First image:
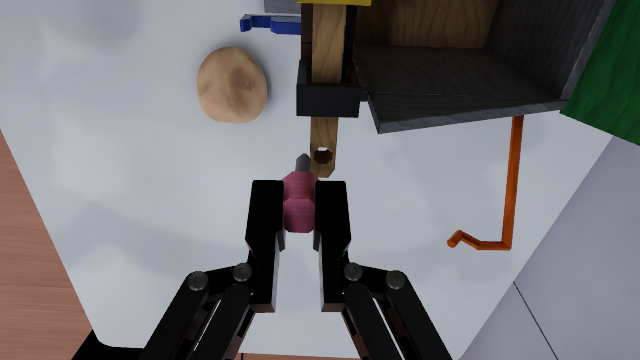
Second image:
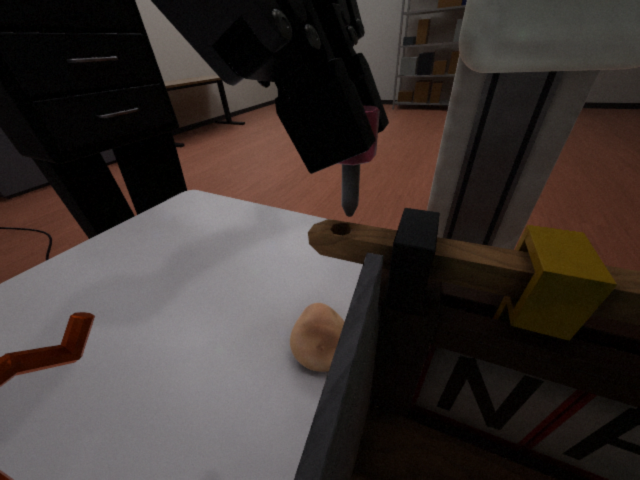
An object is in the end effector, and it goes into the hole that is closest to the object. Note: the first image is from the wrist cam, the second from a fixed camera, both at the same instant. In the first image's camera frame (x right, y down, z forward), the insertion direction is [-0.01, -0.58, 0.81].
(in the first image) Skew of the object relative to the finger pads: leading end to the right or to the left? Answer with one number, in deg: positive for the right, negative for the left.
3
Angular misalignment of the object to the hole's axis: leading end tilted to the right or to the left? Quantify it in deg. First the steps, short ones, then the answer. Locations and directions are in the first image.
Leading end at (304, 155)
30 mm back along its center line: (299, 212)
If it were straight, that would be at (301, 213)
The difference has a component of 2.6 px to the left
At about 3.68 px/mm, that's 2.6 / 3.68 = 0.7 mm
Its rear end leans asin(0.7 / 30) = 1° that way, so its leading end points to the right
Answer: 1° right
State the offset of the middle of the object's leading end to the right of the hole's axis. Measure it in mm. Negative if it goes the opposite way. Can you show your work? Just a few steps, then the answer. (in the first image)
Leading end at (304, 155), hole at (322, 155)
Gap along the axis ≈ 1.2 mm
Pushed straight in, it lands at (304, 153)
Its miss has a component of 18.4 px to the left
Scale that way ≈ 2.88 px/mm
Offset = 18.4 / 2.88 = 6.4 mm
Answer: -6.4
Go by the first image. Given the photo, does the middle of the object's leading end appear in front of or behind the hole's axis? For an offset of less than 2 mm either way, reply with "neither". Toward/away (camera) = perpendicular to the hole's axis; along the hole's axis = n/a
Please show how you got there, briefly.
The first image: leading end at (304, 155), hole at (322, 155)
The second image: leading end at (349, 215), hole at (341, 228)
Let g be the gap along the axis, d the offset away from the first image's camera, and s the offset to the right in the first image
s ≈ -6.4 mm
In the first image it looks -0.3 mm out along the axis: 0.52 g + 0.85 d + 0.04 s = -0.3
In the second image it looks 4.2 mm out along the axis: 0.83 g + 0.17 d - 0.53 s = 4.2
Solving: g = 1.1 mm, d = -0.7 mm
Answer: neither
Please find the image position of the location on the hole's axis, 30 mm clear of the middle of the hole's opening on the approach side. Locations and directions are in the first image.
(325, 212)
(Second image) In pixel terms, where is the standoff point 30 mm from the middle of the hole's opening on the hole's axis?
(340, 127)
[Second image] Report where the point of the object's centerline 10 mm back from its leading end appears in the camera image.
(350, 187)
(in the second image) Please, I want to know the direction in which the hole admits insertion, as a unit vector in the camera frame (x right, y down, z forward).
[0.06, 0.81, 0.59]
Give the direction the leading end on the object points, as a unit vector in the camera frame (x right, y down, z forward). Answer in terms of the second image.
[0.04, 0.82, 0.57]
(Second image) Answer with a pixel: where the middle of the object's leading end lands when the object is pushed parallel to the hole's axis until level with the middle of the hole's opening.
(349, 218)
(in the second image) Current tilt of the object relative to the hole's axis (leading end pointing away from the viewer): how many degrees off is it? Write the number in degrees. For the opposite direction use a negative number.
-1
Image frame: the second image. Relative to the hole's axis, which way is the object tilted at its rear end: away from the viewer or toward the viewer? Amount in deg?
1° away
